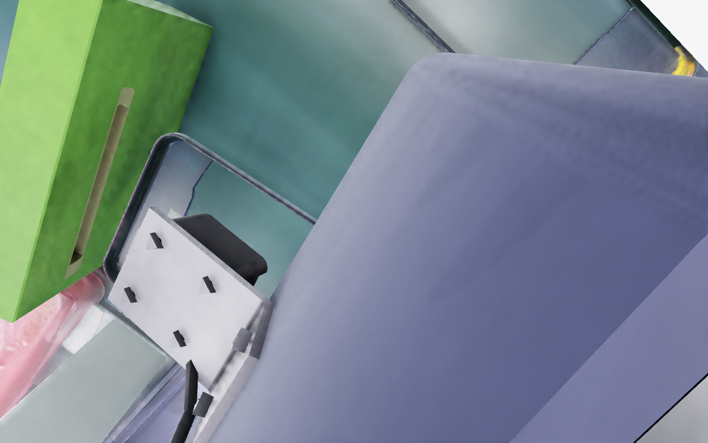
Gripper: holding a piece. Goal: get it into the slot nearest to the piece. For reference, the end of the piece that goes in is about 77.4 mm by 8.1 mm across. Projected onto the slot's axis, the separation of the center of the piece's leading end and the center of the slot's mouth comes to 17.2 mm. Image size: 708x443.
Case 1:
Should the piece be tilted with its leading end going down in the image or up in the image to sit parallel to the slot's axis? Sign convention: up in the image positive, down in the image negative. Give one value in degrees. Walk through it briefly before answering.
Leading end at [133, 201]
50 mm back along its center line: [229, 265]
If it were straight, that would be at [239, 251]
The difference has a component of 16.3 px down in the image
At about 2.35 px/mm, that's 16.3 / 2.35 = 6.9 mm
Its back end leans asin(6.9 / 50) = 8° that way, so its leading end points up in the image
Answer: -8
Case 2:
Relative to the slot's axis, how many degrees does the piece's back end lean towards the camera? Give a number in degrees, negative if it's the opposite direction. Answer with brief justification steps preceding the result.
If it were straight, the piece would be seen about 70° from end-on
It's seen about 66° from end-on
Its back end leans 70 - 66 = 4° closer to the camera, so its leading end points farther from the camera
Answer: 4
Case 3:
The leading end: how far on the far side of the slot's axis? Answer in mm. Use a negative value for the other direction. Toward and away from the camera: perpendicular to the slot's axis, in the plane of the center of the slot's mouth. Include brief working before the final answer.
Leading end at [133, 201], slot at [98, 187]
Gap along the axis ≈ 17.2 mm
Pushed straight in, it lands at [95, 184]
Its miss has a component of 4.1 px closer to the camera
Scale that way ≈ 1.08 px/mm
Offset = 4.1 / 1.08 = 3.8 mm
Answer: -3.8
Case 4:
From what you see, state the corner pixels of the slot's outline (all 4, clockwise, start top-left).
[117, 105], [129, 104], [81, 258], [69, 265]
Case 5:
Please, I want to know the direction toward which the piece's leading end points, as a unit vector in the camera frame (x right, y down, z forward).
[-0.84, -0.54, 0.02]
